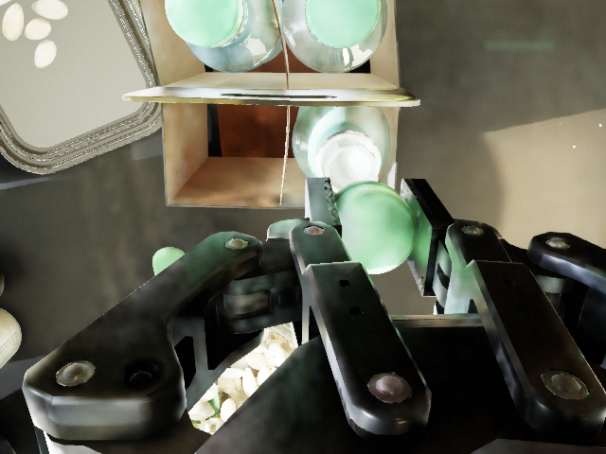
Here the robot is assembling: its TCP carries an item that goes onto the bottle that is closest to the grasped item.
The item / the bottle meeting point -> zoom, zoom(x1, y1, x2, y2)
zoom(290, 50, 490, 250)
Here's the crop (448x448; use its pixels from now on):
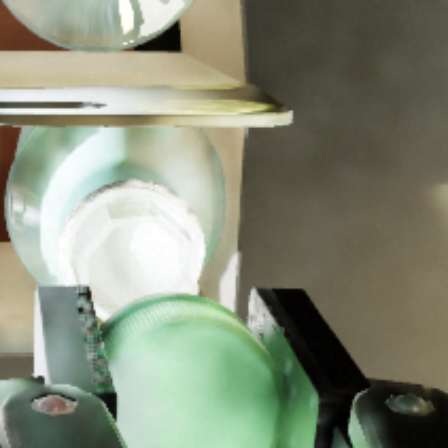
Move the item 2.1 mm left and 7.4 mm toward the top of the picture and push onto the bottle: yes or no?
No. Swing the item's back end 3.8° left and 2.8° toward the bottom of the picture, pivoting on its leading end. Then make that move, and push it straight on.
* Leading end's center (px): [167, 376]
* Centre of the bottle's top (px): [138, 275]
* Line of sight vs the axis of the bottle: 13.7°
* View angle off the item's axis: 17.9°
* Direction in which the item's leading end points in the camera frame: [-0.05, -0.28, 0.96]
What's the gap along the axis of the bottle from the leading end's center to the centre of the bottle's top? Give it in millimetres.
Can't tell exactly when looking along the axis: roughly 23 to 44 mm. A look from the side would help.
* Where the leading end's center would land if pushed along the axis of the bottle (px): [149, 318]
